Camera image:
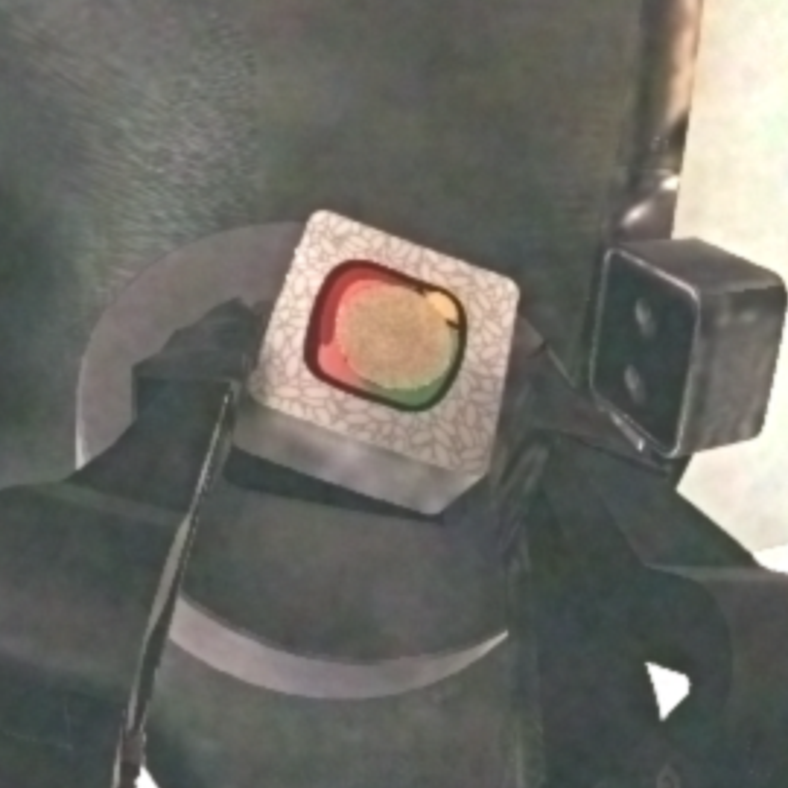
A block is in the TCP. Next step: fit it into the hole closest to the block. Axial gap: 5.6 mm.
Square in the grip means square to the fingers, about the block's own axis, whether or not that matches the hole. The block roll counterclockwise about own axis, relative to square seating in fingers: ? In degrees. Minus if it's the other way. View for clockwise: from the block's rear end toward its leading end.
-8
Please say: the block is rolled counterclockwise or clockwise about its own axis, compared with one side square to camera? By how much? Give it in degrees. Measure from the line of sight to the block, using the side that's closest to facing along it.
Counterclockwise, 13°
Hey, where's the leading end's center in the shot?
[361, 390]
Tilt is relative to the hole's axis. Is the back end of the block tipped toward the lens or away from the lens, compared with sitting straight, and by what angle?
Toward the lens, 11°
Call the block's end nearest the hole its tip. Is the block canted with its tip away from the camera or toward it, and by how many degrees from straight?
Tip away from the camera, 11°
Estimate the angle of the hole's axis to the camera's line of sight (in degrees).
37°
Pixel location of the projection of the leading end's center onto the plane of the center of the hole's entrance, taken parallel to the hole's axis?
[353, 407]
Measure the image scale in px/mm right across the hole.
5.6
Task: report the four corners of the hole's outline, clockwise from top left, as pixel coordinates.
[252, 297], [461, 343], [467, 527], [216, 482]
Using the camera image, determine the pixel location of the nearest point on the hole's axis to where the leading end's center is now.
[359, 391]
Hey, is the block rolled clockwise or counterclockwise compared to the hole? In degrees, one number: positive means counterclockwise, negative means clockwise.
-9
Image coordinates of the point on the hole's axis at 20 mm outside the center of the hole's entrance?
[382, 341]
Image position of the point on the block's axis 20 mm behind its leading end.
[392, 340]
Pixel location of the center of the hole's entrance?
[351, 408]
